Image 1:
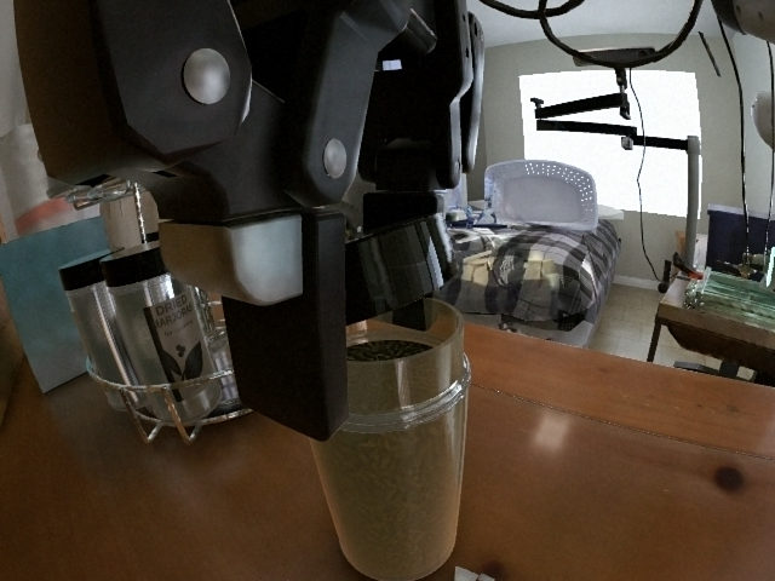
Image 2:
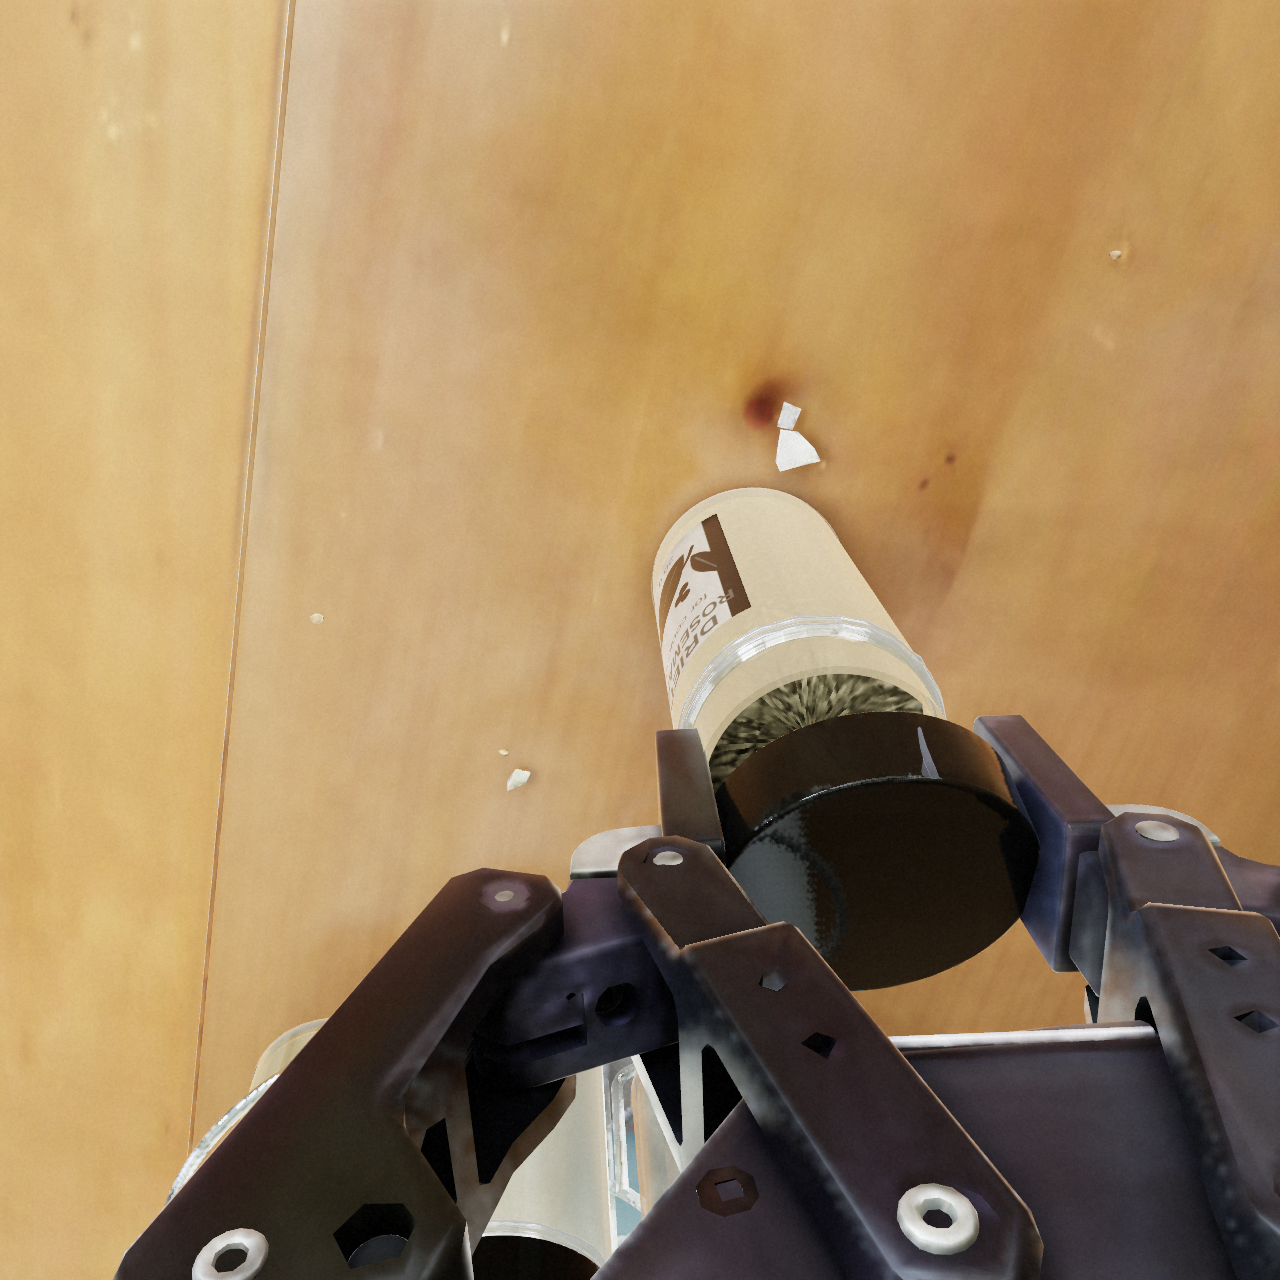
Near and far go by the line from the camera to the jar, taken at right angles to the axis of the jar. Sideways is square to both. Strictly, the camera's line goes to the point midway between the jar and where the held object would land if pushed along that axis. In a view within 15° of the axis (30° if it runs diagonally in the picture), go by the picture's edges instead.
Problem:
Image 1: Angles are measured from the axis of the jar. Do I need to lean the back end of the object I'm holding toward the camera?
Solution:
Yes.

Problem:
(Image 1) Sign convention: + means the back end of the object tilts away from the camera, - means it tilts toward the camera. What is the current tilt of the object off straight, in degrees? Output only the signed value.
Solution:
+7.1

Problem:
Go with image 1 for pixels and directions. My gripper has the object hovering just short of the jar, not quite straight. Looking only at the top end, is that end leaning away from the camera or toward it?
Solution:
Away from the camera.

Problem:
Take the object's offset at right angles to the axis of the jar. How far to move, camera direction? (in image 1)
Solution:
1.1 mm away from the camera.

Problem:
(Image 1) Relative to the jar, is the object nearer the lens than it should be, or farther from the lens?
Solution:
Nearer

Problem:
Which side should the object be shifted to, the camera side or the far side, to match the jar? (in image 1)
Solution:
The far side, 1.1 mm.

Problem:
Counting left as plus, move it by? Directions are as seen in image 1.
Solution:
-3.6 mm

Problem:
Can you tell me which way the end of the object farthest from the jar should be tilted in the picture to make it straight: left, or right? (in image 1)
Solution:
Right
